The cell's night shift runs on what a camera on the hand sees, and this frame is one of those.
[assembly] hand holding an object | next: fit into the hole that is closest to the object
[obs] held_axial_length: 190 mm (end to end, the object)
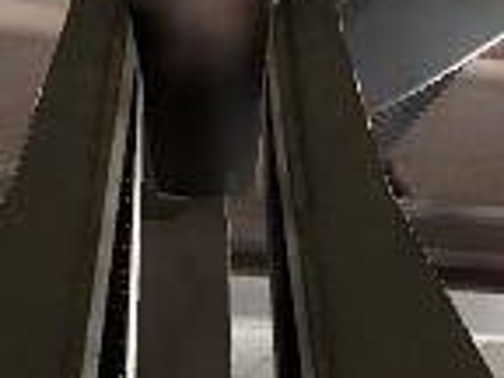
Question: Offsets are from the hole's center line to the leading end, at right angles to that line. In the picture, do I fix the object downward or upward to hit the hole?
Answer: Fix it downward in the picture.
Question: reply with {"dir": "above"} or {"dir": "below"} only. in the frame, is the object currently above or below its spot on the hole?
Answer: {"dir": "above"}
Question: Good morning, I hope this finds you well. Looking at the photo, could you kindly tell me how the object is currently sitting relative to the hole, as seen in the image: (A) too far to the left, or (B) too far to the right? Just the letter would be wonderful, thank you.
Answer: B
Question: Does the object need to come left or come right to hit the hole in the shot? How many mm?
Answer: Left, 10 mm
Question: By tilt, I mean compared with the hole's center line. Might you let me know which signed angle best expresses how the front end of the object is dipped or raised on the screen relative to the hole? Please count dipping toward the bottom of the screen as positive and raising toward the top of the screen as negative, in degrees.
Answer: +8°
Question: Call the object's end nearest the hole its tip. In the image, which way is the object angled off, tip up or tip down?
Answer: Tip down
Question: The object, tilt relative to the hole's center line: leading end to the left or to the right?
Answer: right
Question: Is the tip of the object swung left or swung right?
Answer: It's swung right.
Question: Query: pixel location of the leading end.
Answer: (205, 189)
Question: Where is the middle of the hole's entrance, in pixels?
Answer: (144, 203)
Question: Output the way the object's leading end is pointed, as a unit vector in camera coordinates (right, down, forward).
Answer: [0.05, 0.49, 0.87]
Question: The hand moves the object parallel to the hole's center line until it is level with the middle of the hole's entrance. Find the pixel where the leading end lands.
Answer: (199, 193)
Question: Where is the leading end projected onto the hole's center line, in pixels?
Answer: (149, 199)
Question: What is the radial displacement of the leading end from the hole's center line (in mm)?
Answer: 10
